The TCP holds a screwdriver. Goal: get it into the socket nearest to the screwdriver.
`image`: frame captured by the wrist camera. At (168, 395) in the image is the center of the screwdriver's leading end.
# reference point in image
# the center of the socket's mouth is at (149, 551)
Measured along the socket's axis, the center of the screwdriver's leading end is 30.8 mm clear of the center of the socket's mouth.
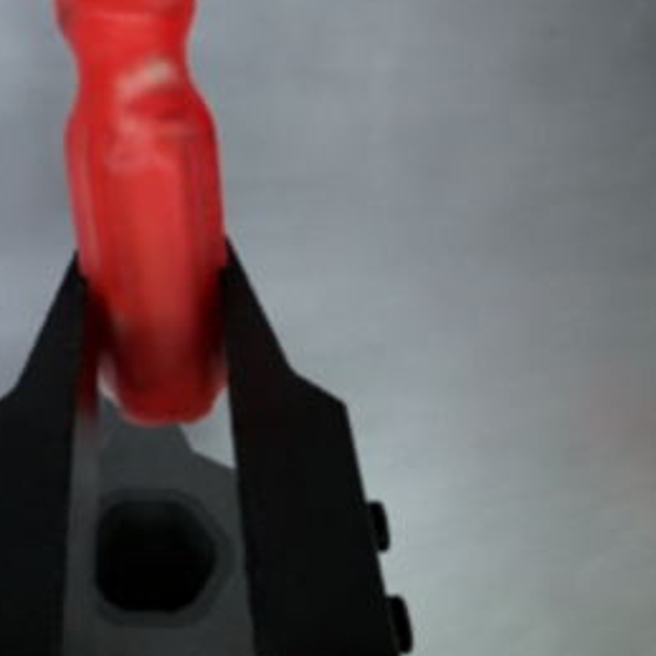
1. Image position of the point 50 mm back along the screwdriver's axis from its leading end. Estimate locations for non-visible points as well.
(135, 91)

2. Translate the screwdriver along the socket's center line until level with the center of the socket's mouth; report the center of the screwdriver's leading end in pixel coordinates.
(160, 549)

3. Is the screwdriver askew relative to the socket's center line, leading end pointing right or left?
Right

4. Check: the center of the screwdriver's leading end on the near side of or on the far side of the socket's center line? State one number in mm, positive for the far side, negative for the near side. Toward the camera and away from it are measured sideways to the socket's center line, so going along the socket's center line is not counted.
1

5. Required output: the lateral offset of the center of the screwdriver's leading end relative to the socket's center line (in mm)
2 mm
